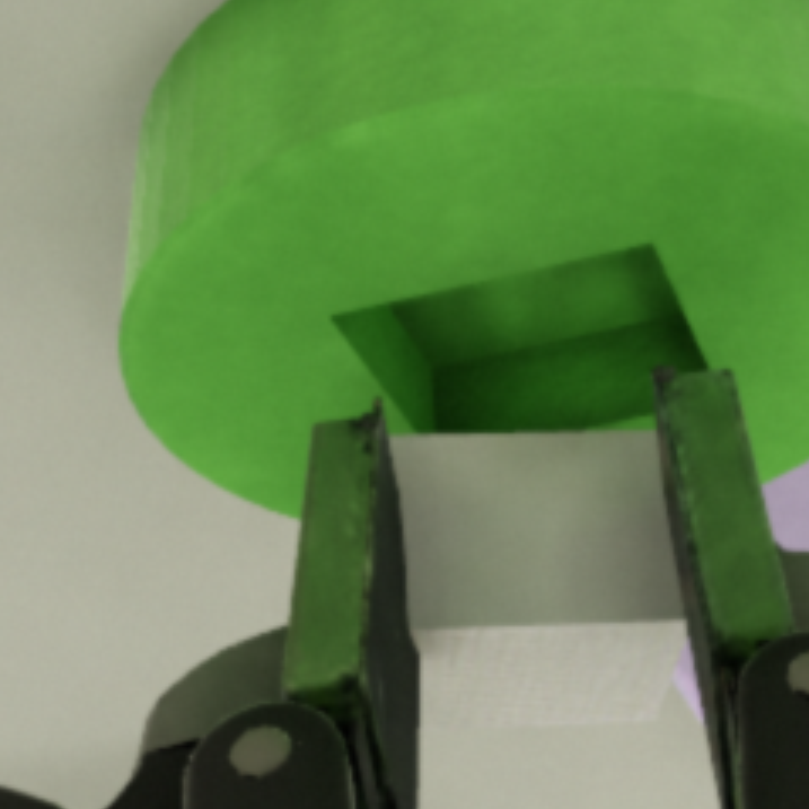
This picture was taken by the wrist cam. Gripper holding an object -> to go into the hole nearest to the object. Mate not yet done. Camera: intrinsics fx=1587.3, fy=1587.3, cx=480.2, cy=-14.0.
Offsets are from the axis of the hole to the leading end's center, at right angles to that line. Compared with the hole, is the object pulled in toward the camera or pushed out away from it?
Pushed out
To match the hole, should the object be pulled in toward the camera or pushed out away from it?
Pulled in
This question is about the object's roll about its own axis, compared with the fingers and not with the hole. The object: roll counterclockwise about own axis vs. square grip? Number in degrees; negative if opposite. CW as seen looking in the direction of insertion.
-11.7
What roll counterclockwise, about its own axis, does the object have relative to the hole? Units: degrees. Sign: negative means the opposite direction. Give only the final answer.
-21.7
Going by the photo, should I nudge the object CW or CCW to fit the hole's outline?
Nudge it 21.7° CCW.
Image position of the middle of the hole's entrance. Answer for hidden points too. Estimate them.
[535, 360]
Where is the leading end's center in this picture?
[514, 492]
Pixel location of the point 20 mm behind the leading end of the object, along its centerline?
[531, 676]
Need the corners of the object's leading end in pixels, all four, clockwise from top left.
[387, 435], [667, 429], [624, 543], [374, 550]
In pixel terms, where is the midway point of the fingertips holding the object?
[529, 479]
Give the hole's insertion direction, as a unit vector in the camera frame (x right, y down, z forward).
[-0.07, -0.71, 0.70]
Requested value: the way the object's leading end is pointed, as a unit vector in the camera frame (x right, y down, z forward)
[-0.07, -0.72, 0.68]
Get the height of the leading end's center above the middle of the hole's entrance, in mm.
8.0 mm
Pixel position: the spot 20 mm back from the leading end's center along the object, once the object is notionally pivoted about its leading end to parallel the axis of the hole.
[531, 674]
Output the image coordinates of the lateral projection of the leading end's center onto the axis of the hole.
[543, 426]
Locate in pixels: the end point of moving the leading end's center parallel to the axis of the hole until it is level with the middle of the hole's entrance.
[508, 428]
